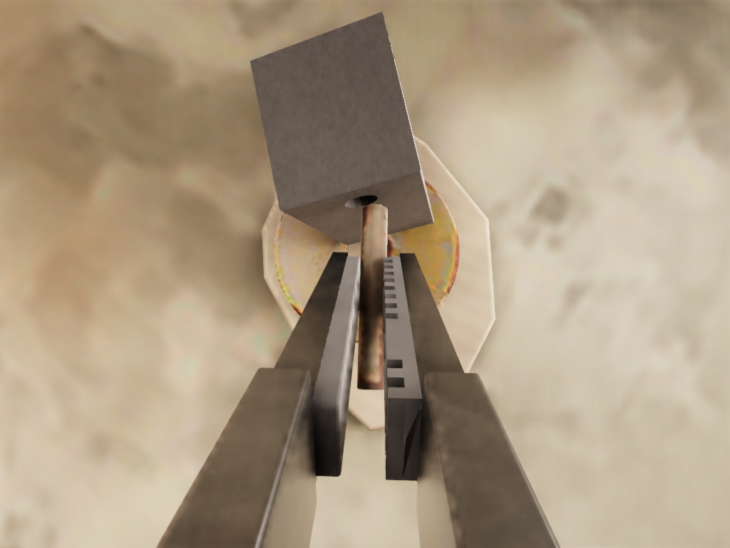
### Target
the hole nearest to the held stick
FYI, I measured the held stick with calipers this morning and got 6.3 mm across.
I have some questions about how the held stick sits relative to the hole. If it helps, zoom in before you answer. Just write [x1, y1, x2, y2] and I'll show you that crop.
[270, 150, 450, 330]
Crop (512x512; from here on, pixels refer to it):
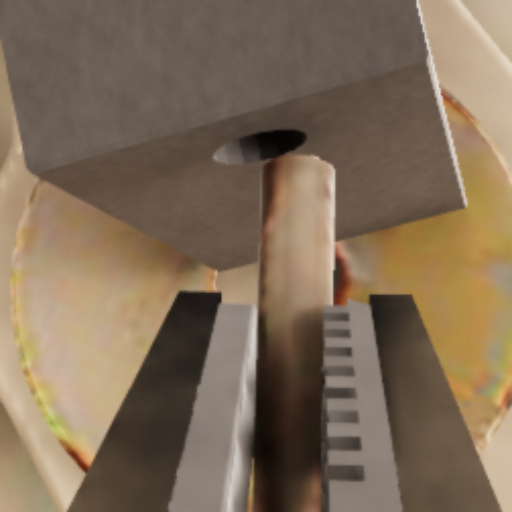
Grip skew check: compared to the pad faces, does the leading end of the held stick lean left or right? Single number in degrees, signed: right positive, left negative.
0
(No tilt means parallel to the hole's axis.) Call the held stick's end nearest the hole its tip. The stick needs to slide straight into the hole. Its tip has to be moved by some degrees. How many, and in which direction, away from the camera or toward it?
9 degrees, toward the camera.
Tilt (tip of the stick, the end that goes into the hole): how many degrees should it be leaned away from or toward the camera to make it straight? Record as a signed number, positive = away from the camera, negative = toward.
-9°
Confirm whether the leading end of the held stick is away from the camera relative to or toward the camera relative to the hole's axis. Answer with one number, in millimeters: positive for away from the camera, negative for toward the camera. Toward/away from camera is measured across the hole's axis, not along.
-2.8
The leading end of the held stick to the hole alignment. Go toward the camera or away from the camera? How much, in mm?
2.8 mm away
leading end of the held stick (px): (297, 167)
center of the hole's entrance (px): (260, 147)
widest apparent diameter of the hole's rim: 95 px
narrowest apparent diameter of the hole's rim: 28 px
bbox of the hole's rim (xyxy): [213, 129, 306, 164]
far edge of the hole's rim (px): (263, 160)
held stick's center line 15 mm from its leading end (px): (294, 333)
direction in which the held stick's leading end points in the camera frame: [0.02, -0.97, 0.25]
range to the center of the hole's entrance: 10.6 cm
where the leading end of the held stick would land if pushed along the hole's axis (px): (289, 131)
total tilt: 16°
